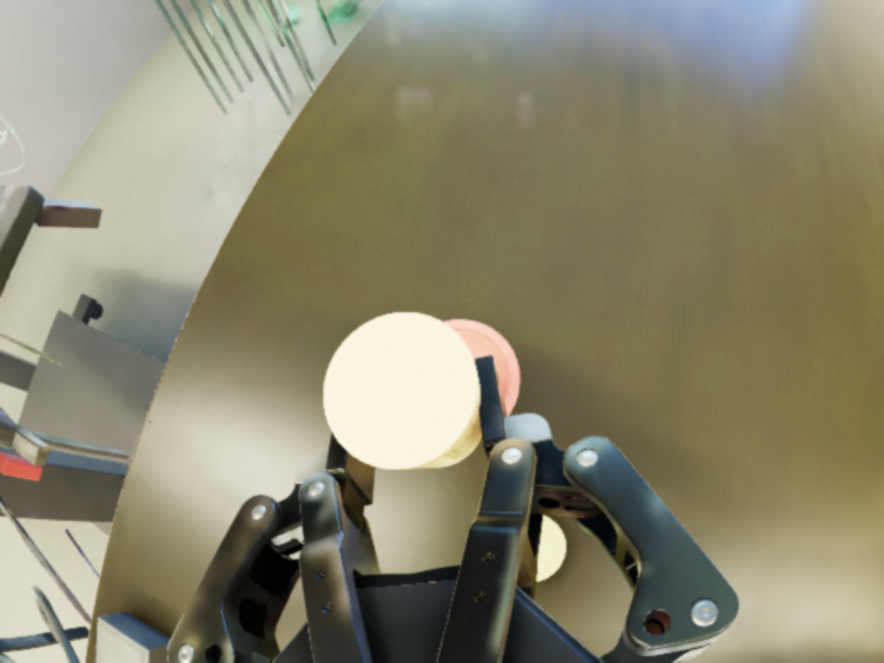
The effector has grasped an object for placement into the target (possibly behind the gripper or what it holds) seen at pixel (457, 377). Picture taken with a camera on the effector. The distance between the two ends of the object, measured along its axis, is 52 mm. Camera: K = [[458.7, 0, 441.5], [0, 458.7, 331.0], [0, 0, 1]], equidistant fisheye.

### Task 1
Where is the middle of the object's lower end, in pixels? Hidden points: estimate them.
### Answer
(437, 419)
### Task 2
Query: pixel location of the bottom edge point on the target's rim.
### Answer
(457, 430)
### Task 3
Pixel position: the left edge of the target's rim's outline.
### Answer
(405, 379)
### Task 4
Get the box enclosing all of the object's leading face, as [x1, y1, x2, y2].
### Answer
[391, 373, 485, 467]
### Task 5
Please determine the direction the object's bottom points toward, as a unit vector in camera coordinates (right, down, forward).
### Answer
[0.21, 0.35, 0.91]
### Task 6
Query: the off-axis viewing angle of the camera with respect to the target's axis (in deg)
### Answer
15
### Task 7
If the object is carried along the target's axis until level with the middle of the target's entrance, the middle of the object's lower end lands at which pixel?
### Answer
(443, 425)
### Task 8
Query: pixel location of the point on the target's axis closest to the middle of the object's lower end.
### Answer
(452, 367)
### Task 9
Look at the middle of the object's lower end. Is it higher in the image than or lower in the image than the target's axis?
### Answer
Lower
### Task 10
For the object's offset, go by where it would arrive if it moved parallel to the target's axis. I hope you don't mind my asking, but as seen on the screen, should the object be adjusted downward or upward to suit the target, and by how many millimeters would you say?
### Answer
Upward, 20.7 mm
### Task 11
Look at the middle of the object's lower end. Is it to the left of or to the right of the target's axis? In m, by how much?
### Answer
0.0061 m left
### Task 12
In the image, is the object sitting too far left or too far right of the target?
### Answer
Left
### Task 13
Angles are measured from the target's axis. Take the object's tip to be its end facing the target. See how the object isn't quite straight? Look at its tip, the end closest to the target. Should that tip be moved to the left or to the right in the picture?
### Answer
Left
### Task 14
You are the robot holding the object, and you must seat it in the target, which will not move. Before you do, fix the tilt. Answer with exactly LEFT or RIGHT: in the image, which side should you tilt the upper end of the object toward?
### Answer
RIGHT
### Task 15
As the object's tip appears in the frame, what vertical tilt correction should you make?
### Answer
Tip tilted up
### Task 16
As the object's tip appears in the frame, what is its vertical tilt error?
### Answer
Tip tilted down
